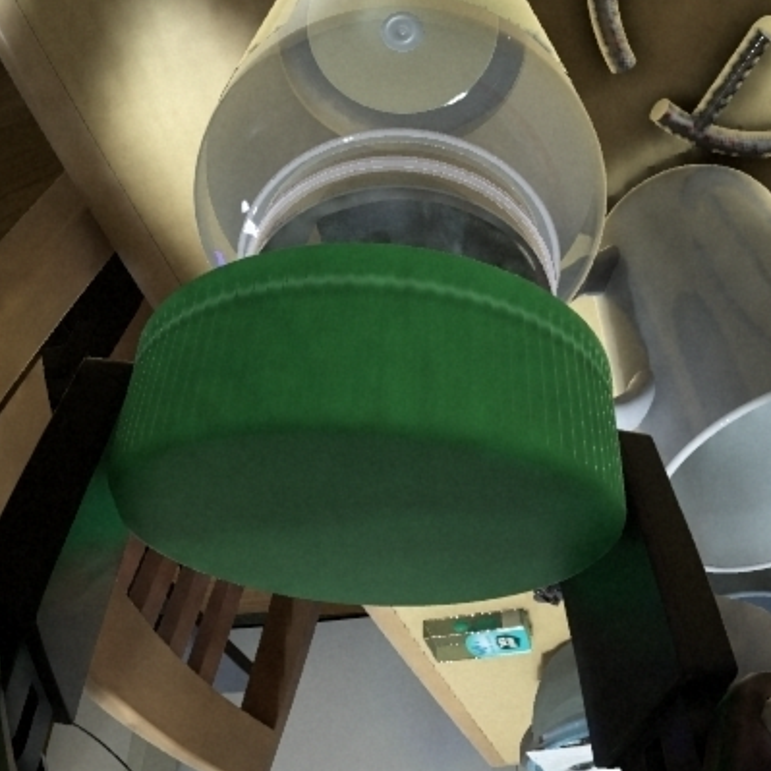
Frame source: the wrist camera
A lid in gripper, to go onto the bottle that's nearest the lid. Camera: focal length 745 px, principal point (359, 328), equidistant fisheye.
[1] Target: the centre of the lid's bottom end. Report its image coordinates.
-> (372, 400)
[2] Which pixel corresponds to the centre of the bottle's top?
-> (397, 324)
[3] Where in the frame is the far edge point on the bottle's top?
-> (391, 431)
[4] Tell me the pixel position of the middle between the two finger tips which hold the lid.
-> (366, 431)
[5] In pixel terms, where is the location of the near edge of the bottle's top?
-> (404, 184)
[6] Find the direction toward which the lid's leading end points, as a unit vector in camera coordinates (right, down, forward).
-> [0.07, -0.81, 0.58]
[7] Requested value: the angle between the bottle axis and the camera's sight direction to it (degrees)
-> 40
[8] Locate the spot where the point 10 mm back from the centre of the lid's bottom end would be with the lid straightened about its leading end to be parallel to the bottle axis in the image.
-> (368, 462)
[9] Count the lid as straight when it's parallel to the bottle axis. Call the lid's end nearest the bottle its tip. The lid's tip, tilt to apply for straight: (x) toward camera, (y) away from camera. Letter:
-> y
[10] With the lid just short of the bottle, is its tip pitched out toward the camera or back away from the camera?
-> Out toward the camera
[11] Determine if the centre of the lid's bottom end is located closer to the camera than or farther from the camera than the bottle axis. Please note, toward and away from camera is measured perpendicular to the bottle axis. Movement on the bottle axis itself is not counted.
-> closer
